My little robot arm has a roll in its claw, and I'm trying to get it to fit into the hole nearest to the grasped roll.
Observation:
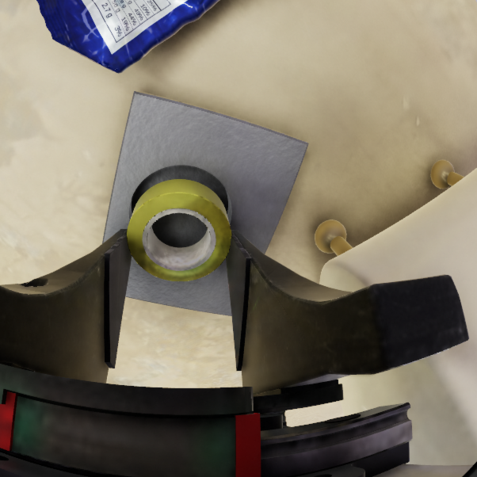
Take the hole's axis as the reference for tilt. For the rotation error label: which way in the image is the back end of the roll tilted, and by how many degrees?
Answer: Left, 3.3°

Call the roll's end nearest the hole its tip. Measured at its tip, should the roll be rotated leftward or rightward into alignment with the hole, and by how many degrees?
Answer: Leftward, 3.3°

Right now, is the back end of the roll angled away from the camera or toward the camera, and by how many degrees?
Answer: Away from the camera, 2.6 degrees

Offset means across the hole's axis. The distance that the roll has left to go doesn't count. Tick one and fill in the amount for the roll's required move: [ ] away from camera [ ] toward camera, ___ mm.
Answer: Toward camera, 3.3 mm

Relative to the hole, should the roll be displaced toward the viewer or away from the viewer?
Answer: Toward the viewer

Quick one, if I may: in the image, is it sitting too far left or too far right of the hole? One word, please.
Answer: left

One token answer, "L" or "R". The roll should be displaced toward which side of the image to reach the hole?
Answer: R

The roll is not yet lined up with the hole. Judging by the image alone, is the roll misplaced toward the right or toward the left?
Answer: Toward the left
